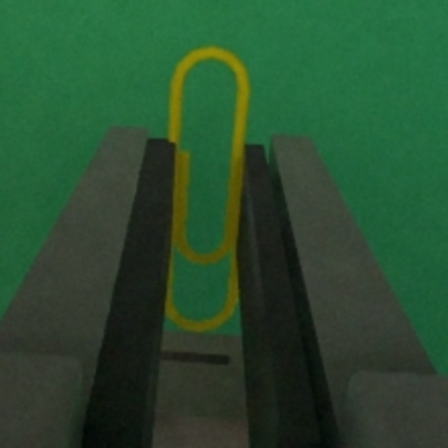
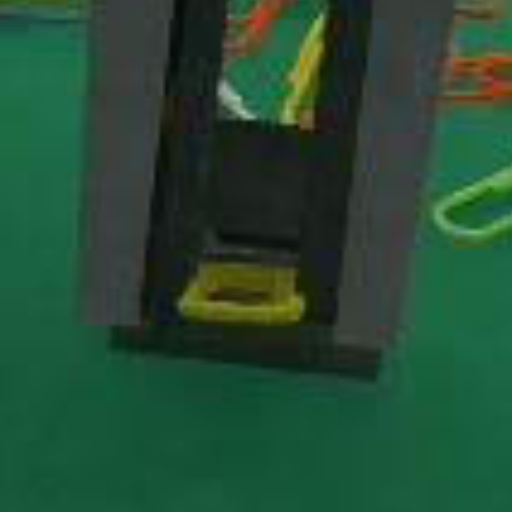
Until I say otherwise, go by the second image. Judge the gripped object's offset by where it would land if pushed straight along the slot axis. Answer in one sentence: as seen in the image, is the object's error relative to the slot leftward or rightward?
Its error is leftward.
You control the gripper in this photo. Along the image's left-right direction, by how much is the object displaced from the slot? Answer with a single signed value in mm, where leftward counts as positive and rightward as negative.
+0.8 mm
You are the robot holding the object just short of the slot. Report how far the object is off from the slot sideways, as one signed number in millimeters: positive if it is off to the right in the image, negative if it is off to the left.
-0.8 mm
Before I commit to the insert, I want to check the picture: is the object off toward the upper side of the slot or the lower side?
It's off toward the lower side in the picture.
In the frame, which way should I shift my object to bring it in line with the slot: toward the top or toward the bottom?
top
